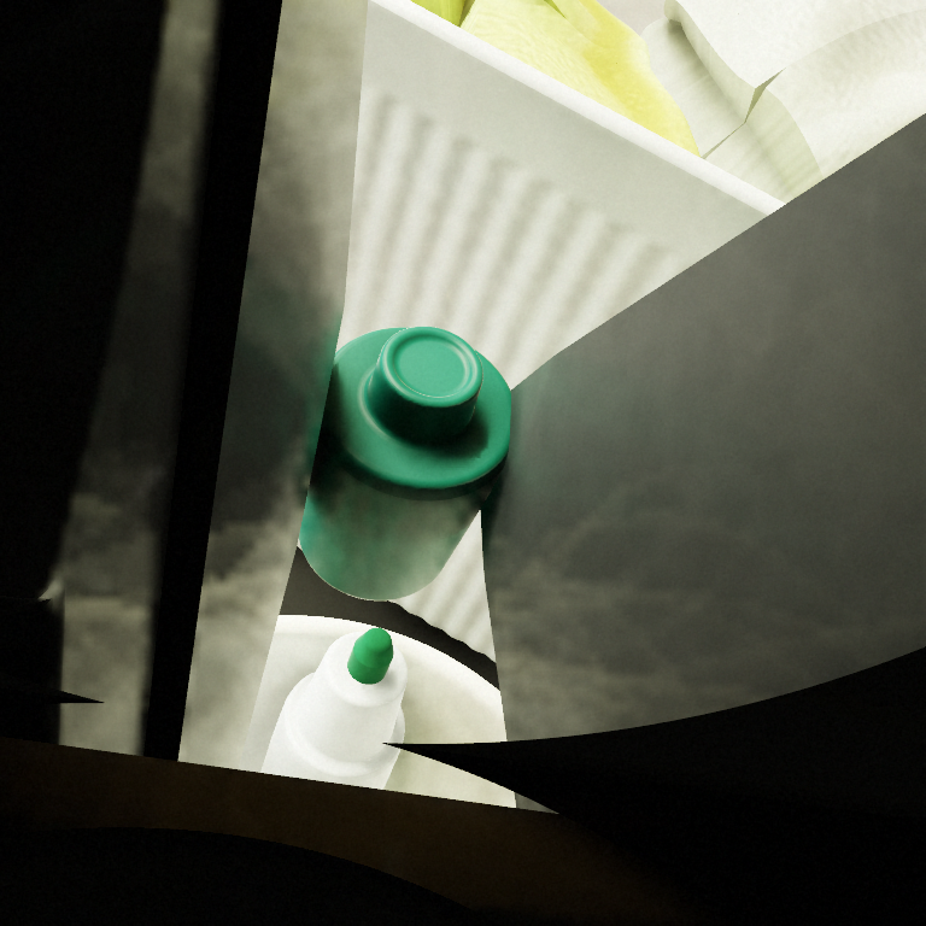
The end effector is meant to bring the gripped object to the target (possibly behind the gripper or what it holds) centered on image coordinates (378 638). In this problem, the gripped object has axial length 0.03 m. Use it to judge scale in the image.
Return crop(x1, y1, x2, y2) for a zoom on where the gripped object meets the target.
crop(170, 300, 590, 720)
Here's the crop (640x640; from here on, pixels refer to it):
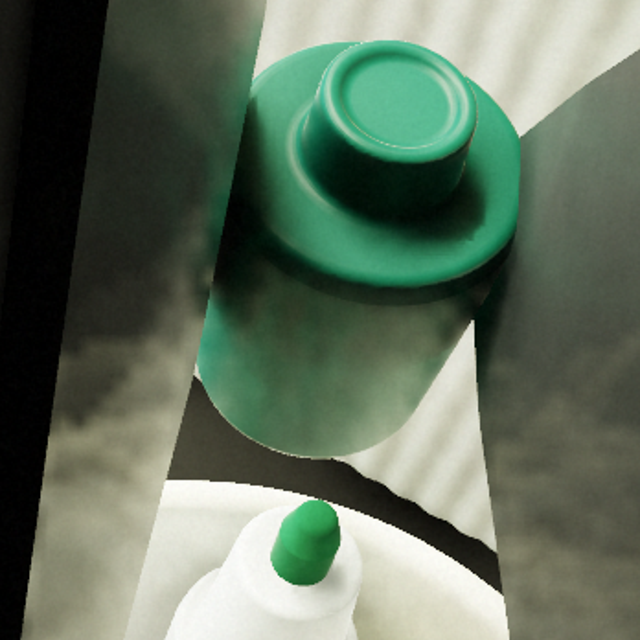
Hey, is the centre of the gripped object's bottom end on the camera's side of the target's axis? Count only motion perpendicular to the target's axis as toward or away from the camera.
no
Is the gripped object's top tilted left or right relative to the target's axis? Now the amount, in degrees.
3 degrees left
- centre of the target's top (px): (318, 516)
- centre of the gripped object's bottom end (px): (312, 357)
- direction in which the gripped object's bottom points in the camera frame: [-0.22, 0.57, 0.79]
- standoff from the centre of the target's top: 1.95 cm
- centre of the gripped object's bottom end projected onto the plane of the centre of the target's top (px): (261, 479)
